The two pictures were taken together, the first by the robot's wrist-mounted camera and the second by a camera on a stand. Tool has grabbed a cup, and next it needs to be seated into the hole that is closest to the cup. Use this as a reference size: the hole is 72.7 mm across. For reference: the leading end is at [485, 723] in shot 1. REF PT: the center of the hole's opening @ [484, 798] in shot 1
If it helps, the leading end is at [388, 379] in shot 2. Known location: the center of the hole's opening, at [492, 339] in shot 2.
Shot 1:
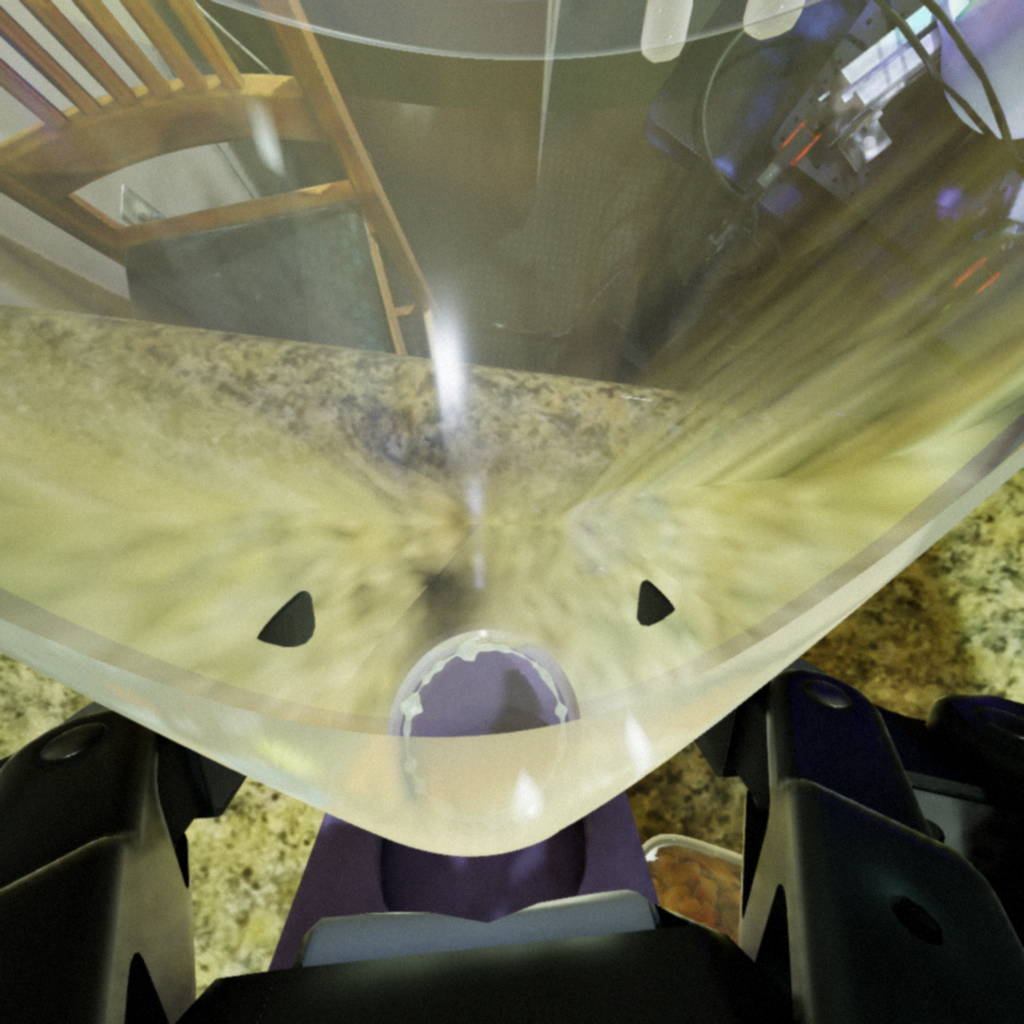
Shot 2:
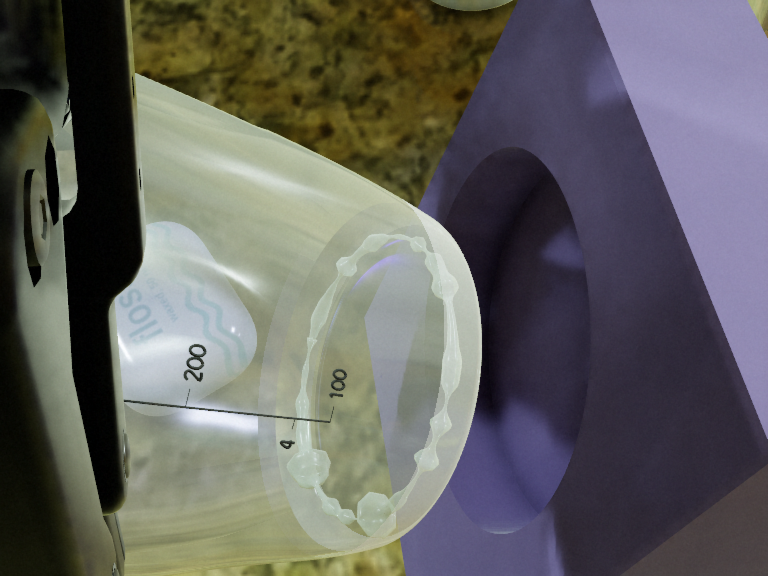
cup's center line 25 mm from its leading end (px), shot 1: [484, 693]
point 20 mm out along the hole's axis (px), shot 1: [483, 763]
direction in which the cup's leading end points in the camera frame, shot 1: [-0.03, 0.77, 0.64]
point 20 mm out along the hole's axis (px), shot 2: [394, 335]
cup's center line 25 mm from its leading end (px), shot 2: [277, 359]
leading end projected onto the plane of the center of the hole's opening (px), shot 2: [462, 380]
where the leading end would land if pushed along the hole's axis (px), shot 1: [486, 750]
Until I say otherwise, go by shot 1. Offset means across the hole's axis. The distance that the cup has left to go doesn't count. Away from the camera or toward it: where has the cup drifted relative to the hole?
Away from it
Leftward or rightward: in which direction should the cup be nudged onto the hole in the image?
Leftward
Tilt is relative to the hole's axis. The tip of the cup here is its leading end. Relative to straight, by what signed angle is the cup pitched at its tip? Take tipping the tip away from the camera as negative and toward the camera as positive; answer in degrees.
-15°
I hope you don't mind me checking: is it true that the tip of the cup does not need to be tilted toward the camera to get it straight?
No
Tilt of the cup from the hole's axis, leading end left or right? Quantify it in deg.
1° right
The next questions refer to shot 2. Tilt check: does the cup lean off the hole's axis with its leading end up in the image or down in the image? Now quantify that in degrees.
8° down
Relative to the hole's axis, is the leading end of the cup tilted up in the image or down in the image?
down
